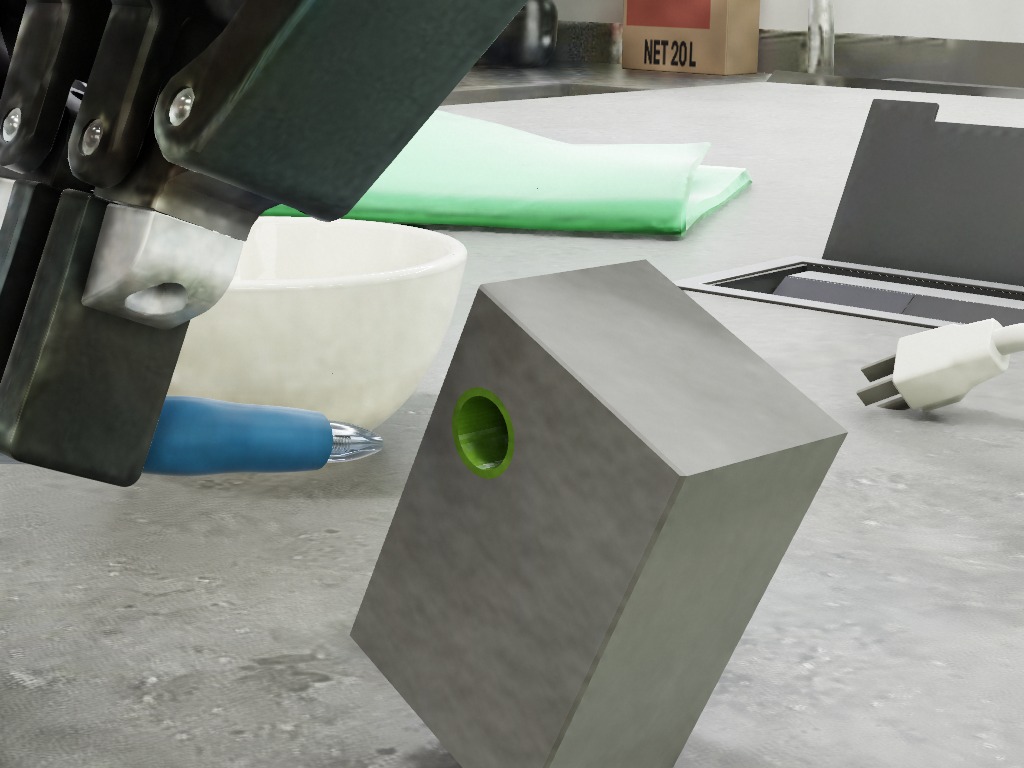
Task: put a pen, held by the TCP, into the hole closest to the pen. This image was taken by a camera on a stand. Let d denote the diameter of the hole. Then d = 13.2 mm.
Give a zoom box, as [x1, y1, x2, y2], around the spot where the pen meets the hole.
[160, 210, 570, 620]
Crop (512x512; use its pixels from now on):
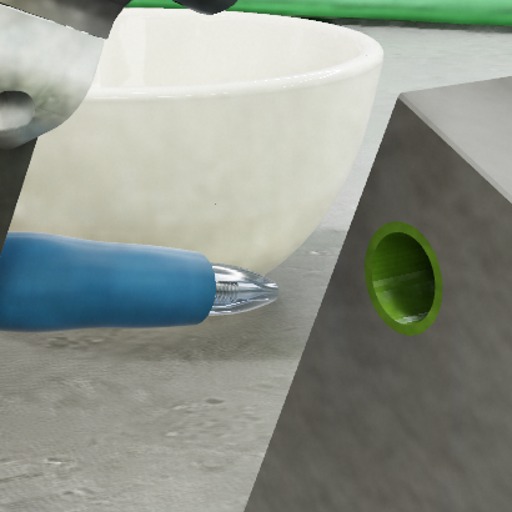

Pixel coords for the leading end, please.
(271, 290)

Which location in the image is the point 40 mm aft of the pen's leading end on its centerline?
(17, 281)

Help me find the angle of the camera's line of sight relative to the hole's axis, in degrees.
49 degrees

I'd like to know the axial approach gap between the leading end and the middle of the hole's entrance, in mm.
24.1 mm

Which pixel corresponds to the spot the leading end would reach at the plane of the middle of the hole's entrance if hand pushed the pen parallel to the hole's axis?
(405, 261)

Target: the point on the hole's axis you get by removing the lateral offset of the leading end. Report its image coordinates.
(269, 308)

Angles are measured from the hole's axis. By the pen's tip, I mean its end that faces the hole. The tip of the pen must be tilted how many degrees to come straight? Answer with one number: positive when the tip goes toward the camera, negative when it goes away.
+3°

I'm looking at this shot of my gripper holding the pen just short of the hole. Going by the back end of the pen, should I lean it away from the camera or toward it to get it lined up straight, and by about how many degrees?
Away from the camera, 3°

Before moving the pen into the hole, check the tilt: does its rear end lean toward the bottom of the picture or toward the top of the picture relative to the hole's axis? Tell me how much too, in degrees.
Up, 11 degrees

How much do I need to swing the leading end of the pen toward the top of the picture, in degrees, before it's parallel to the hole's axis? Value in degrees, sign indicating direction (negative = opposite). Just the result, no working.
11

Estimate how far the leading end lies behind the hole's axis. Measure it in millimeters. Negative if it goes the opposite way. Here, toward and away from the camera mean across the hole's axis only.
-1.4

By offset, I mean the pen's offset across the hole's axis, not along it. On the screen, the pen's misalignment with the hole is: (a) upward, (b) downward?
(a) upward

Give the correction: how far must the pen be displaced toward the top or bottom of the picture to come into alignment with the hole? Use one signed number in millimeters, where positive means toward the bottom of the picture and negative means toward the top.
+2.3 mm
